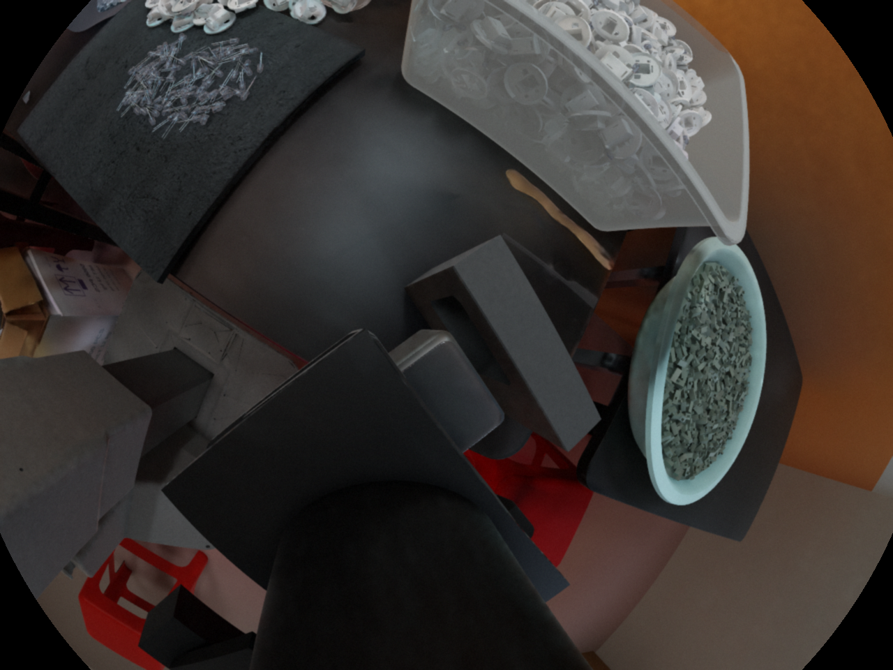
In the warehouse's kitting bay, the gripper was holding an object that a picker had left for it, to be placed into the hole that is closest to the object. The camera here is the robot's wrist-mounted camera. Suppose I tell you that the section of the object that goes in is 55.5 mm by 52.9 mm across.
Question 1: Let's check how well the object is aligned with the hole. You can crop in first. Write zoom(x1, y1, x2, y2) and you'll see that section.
zoom(390, 260, 640, 510)
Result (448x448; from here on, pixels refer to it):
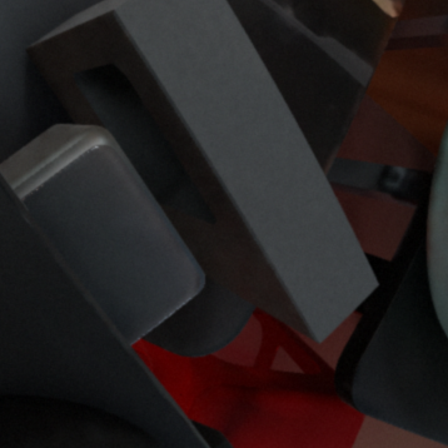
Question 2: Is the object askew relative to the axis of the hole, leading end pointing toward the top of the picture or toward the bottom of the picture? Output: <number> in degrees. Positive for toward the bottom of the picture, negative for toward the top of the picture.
0
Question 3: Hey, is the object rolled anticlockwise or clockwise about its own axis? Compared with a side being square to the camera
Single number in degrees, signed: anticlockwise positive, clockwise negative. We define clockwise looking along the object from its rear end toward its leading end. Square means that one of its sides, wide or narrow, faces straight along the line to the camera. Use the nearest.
-19
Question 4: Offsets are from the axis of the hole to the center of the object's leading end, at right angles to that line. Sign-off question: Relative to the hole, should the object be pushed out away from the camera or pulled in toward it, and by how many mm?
Out away from the camera, 11.8 mm
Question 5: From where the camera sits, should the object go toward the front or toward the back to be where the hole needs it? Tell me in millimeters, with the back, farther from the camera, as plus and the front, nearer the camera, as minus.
+11.8 mm
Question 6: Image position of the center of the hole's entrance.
(139, 144)
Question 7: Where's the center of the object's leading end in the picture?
(132, 195)
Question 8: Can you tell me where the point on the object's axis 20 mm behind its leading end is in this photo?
(77, 239)
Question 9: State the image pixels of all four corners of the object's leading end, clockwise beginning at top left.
(59, 118), (107, 122), (218, 287), (149, 246)
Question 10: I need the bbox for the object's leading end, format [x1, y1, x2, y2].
[59, 118, 218, 287]
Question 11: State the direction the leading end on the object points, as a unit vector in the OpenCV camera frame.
[0.78, -0.59, 0.21]
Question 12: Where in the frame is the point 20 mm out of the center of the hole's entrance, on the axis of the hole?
(88, 182)
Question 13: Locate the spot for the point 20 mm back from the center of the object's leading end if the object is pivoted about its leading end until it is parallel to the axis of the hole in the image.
(76, 238)
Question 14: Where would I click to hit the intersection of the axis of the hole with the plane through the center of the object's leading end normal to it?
(104, 170)
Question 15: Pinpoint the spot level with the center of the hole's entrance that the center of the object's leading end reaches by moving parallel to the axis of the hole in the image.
(169, 166)
